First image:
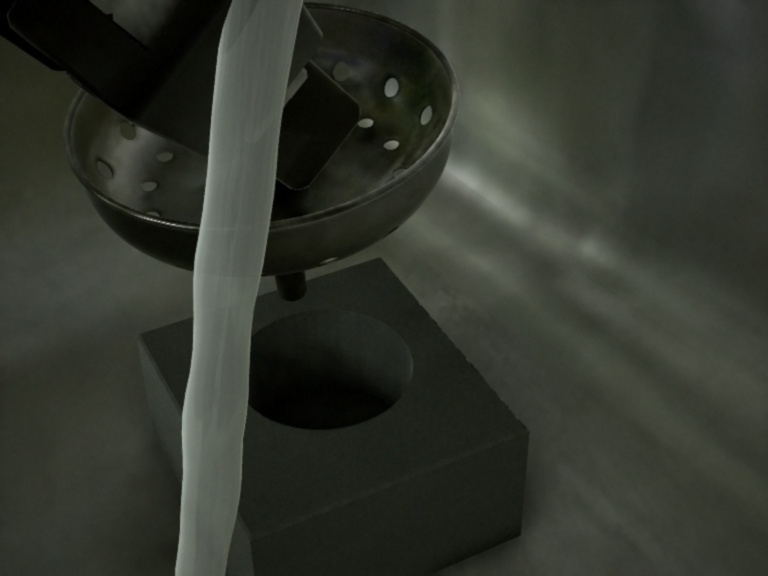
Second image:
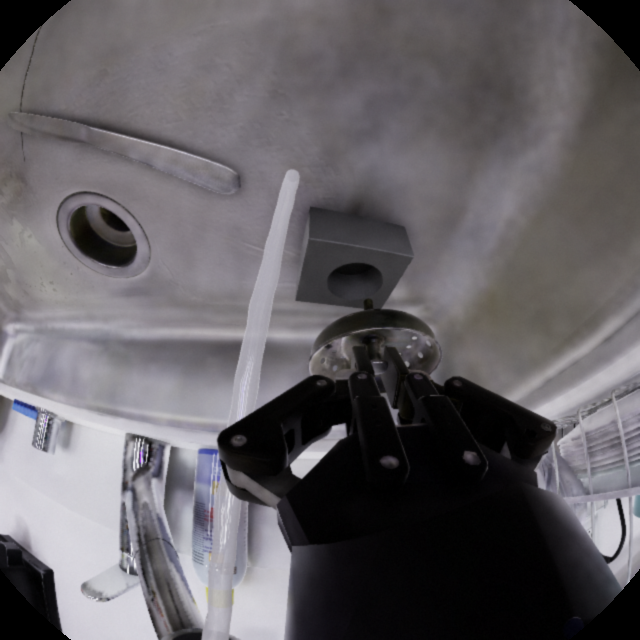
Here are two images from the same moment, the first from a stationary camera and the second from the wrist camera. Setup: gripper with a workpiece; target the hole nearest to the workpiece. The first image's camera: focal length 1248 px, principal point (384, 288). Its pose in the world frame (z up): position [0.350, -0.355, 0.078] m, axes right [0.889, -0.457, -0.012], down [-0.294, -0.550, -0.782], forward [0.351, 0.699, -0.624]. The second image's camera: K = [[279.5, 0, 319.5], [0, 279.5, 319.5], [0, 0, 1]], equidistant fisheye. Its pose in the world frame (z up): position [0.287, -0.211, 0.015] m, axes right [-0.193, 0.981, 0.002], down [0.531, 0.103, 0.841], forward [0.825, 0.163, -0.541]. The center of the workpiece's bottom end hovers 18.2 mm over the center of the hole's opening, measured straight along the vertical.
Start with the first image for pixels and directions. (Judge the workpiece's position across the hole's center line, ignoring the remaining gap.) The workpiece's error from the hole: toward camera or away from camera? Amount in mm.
Away from camera, 4.8 mm.
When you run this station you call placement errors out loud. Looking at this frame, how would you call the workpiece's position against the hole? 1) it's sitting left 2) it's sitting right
1
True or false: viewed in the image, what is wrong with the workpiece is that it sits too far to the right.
False
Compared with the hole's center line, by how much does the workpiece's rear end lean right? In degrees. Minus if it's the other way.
-4
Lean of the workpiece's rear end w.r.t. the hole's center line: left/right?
Left
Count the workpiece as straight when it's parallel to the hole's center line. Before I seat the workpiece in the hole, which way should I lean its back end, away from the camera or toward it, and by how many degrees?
Away from the camera, by 4 degrees.
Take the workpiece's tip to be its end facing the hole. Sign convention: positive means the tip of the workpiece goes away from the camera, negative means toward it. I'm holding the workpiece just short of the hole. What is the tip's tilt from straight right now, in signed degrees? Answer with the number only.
4
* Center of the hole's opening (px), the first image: (323, 366)
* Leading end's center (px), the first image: (293, 294)
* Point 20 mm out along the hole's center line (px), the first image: (320, 299)
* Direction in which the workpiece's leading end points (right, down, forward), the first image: [0.07, 0.74, 0.67]
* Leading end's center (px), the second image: (367, 300)
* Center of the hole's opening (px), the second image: (355, 282)
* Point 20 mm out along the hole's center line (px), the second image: (357, 304)
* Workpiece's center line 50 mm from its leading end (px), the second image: (375, 365)
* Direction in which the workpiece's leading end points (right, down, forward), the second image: [0.01, -0.79, 0.61]
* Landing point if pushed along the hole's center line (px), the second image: (365, 280)
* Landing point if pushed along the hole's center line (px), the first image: (297, 354)
